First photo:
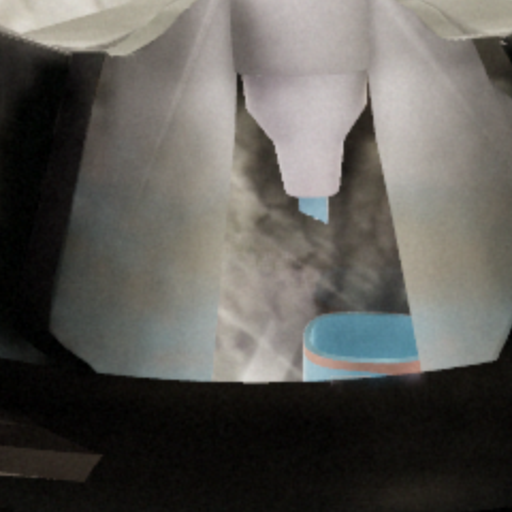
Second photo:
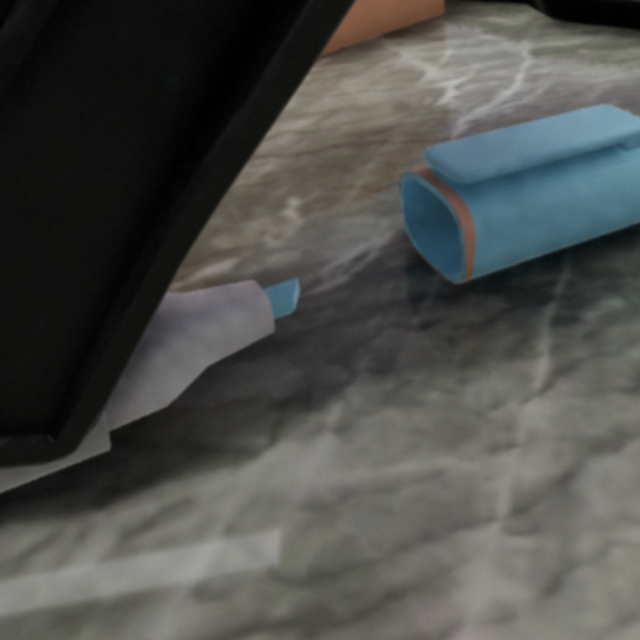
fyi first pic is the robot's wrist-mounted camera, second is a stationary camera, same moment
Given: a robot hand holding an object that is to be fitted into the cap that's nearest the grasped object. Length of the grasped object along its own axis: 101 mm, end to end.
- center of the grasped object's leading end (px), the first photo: [320, 221]
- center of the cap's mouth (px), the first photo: [371, 336]
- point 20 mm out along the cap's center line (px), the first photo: [375, 241]
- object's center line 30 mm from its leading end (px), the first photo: [309, 47]
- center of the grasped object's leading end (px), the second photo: [302, 288]
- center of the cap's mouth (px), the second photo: [430, 225]
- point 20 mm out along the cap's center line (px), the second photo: [310, 261]
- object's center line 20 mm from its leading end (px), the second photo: [151, 339]
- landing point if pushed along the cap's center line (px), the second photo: [456, 241]
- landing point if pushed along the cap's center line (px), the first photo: [318, 337]
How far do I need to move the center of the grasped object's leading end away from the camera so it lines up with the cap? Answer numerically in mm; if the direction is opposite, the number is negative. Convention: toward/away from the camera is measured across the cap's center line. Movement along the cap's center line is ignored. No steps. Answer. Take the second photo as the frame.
+8.4
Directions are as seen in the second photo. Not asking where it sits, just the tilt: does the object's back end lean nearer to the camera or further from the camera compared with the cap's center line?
nearer
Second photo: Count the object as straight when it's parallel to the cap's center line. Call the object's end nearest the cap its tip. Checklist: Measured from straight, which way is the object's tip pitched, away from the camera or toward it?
The tip is pitched 3° away from the camera.
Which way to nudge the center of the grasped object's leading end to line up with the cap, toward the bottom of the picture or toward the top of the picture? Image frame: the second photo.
up
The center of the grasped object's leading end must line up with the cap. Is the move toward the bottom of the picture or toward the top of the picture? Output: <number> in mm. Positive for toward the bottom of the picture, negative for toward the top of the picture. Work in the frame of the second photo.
-3.4
